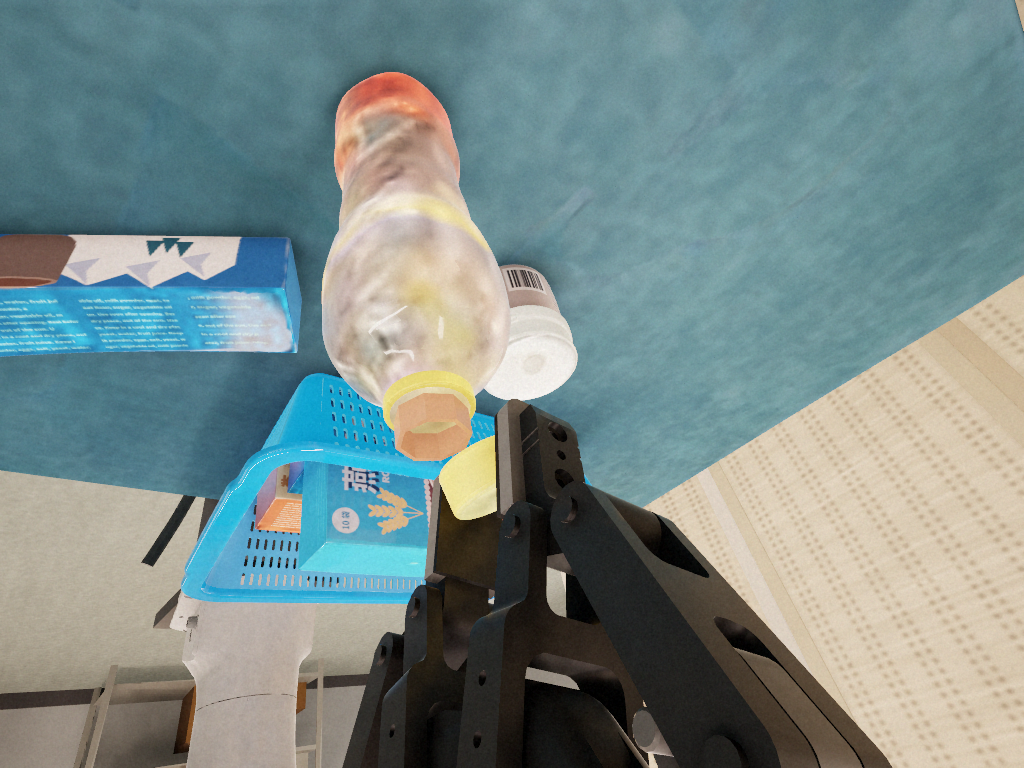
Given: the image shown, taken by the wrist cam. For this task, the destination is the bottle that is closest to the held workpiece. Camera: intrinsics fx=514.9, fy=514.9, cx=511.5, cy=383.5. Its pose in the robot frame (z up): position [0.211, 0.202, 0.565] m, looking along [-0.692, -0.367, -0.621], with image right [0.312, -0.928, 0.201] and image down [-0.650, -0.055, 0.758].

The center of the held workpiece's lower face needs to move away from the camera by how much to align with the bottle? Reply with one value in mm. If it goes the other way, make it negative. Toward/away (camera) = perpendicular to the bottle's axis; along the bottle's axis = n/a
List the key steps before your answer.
Leading end at (482, 456), bottle at (434, 440)
Gap along the axis ≈ 9.1 mm
Pushed straight on, it lands at (477, 432)
Its miss has a component of 1.0 px closer to the camera
Scale that way ≈ 1.8 px/mm
Offset = 1.0 / 1.8 = 0.6 mm
Final answer: 0.6
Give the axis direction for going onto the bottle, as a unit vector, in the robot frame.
[0.00, 0.00, -1.00]
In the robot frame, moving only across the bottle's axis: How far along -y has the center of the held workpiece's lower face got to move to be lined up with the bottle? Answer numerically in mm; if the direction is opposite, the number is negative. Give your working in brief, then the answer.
Move right ≈ -13.6 mm, along [0.32, -0.95, 0.00]
Move farther from the camera ≈ 0.6 mm, along [-0.95, -0.32, 0.00]
y: -13.6 × -0.95 + 0.6 × -0.32 = 12.7 mm
Final answer: -12.7
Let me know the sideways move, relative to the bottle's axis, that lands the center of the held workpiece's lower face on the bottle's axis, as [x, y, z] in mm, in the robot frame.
[-5.0, 12.7, 0.0]
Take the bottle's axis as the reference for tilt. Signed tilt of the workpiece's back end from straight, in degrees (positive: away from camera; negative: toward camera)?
+11°
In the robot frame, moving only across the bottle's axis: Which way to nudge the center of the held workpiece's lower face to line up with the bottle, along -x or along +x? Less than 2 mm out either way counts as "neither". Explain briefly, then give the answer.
Move right ≈ -13.6 mm, along [0.32, -0.95, 0.00]
Move farther from the camera ≈ 0.6 mm, along [-0.95, -0.32, 0.00]
x: -13.6 × 0.32 + 0.6 × -0.95 = -4.9 mm
Final answer: -x
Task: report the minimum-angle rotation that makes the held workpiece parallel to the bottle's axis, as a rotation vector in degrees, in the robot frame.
[-18, 6, 0]
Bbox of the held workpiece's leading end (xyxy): [437, 429, 525, 481]
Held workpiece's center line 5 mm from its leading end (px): (489, 470)
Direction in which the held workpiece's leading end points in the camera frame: [-0.45, -0.80, 0.41]
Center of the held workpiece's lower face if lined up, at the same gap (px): (437, 465)
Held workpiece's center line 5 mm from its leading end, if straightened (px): (485, 470)
